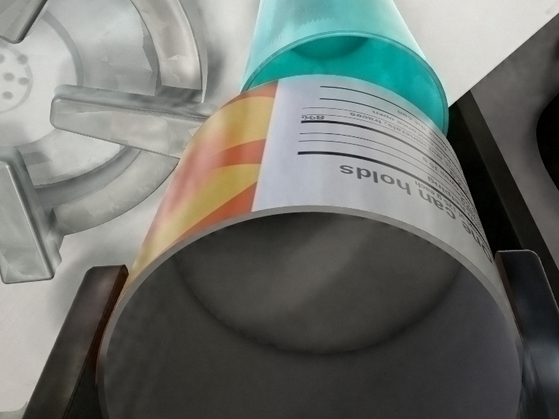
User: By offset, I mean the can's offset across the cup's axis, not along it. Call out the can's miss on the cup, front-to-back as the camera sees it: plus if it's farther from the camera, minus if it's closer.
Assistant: +14 mm
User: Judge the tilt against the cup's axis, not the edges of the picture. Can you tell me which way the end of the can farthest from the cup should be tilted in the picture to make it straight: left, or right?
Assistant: Right
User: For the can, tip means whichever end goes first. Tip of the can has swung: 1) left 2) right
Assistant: 2
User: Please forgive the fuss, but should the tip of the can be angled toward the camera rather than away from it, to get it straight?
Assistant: Yes
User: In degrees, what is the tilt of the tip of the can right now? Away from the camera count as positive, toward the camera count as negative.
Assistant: +11°
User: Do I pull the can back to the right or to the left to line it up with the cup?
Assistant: right
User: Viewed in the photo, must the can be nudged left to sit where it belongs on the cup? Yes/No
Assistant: No
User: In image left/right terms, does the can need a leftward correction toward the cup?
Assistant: No
